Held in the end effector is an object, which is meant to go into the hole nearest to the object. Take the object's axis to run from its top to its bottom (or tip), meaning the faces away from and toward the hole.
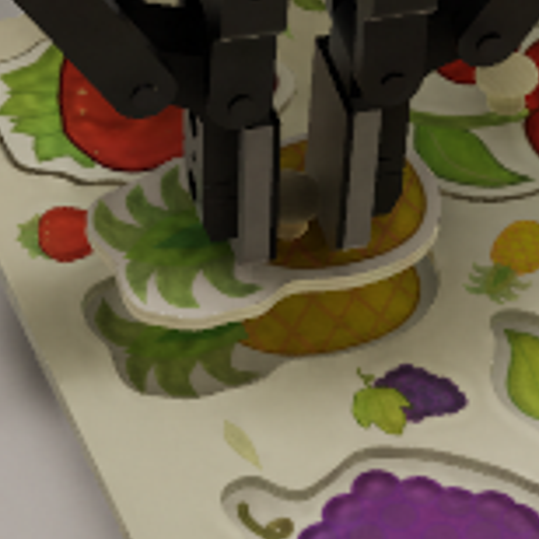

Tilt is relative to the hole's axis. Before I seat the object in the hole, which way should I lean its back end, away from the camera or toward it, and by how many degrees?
Away from the camera, by 5 degrees.
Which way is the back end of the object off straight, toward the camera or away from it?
Toward the camera, by 5°.
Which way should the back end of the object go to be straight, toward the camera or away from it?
Away from the camera, by 5°.
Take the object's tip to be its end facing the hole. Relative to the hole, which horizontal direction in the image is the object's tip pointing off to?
Left
